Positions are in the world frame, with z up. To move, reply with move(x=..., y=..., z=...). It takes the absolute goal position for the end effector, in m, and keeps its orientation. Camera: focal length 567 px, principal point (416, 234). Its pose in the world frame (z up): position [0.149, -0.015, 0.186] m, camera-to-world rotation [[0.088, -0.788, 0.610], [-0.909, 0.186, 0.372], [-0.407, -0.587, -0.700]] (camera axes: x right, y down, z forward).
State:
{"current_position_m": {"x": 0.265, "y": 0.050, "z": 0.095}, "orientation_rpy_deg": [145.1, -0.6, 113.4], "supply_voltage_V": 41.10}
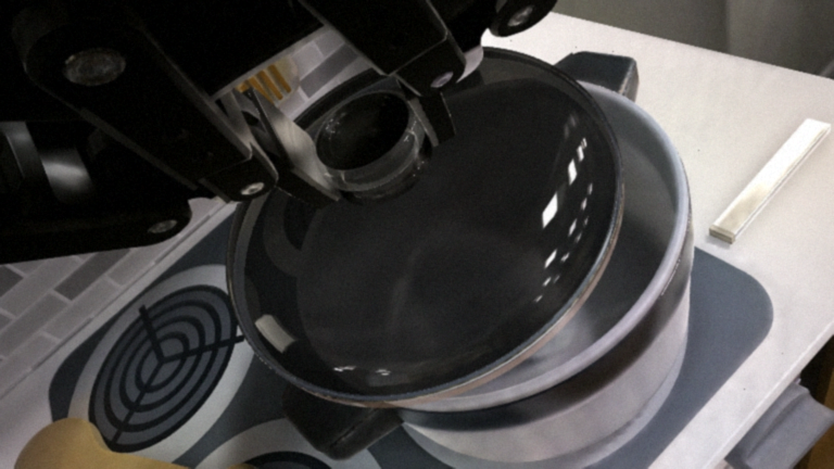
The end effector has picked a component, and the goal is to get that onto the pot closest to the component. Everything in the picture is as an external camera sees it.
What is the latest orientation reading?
[145.1, -0.6, 113.4]

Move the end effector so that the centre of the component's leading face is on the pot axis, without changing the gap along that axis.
move(x=0.266, y=0.035, z=0.095)
